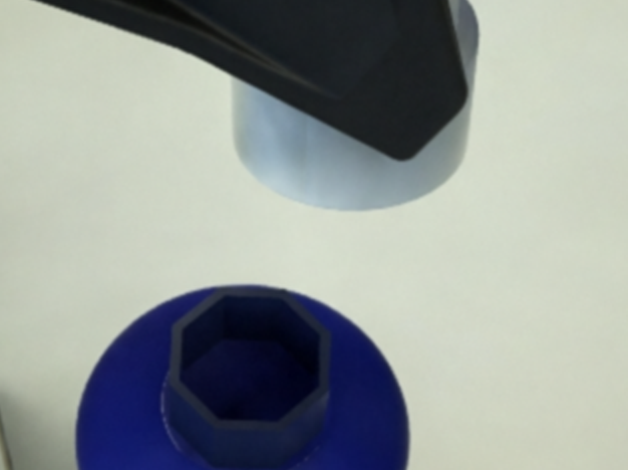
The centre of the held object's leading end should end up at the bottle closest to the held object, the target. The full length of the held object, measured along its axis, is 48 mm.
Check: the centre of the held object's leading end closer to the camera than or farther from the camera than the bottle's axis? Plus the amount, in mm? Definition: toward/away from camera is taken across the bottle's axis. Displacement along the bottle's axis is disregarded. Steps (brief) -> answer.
Bottom at (350, 134), bottle at (250, 357)
Gap along the axis ≈ 37.4 mm
Pushed straight on, it lands at (327, 282)
Its miss has a component of 83.8 px farther from the camera
Scale that way ≈ 6.25 px/mm
Offset = 83.8 / 6.25 = 13.4 mm
Answer: Farther, 13.4 mm
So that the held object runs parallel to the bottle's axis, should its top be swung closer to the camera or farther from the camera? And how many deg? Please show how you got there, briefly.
If it were straight, the held object would be seen about 35° from end-on
It's seen about 51° from end-on
Its top leans 51 - 35 = 16° farther from the camera, so its bottom points closer to the camera
Answer: Closer, 16°
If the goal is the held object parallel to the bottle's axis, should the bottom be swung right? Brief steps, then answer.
Bottom at (350, 134)
10 mm back along its center line: (353, 69)
If it were straight, that would be at (358, 86)
The difference has a component of 6.6 px left
At about 8.48 px/mm, that's 6.6 / 8.48 = 0.8 mm
Its top leans asin(0.8 / 10) = 5° that way, so its bottom points right
Answer: No
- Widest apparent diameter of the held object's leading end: 236 px
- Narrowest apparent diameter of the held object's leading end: 148 px
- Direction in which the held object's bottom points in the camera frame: [-0.06, 0.70, 0.71]
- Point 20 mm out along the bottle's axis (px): (255, 288)
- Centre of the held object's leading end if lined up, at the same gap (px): (260, 217)
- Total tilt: 17°
